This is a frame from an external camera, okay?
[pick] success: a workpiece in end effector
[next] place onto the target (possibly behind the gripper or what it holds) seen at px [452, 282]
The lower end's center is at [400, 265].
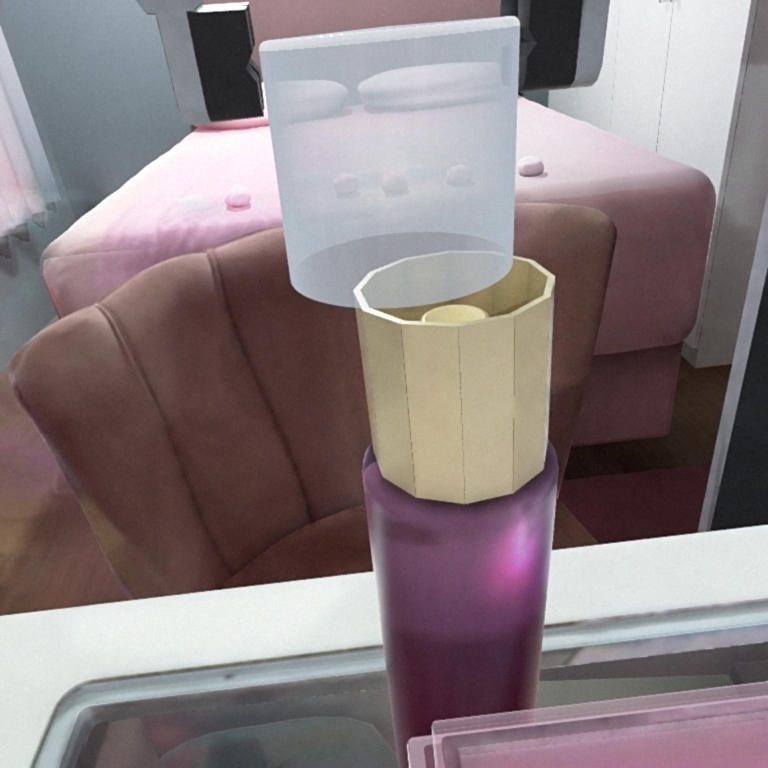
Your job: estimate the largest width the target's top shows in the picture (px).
199 px
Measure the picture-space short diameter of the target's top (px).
75 px
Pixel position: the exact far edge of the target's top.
[447, 250]
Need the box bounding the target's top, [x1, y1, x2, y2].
[355, 250, 553, 325]
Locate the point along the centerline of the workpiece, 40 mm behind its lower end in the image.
[386, 64]
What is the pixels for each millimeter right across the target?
4.7
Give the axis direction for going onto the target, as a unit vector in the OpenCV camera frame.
[0.09, 0.86, 0.50]
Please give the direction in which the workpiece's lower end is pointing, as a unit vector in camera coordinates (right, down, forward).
[0.08, 0.87, 0.49]
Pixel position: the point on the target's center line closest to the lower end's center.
[452, 269]
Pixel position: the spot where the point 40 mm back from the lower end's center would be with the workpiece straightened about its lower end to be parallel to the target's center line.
[383, 64]
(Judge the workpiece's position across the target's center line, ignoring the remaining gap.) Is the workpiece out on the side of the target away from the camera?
Yes
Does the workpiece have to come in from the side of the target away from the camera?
Yes
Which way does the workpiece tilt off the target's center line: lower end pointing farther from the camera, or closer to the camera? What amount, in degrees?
closer, 0.5°
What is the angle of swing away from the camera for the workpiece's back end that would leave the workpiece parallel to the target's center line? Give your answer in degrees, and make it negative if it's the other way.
-0.5
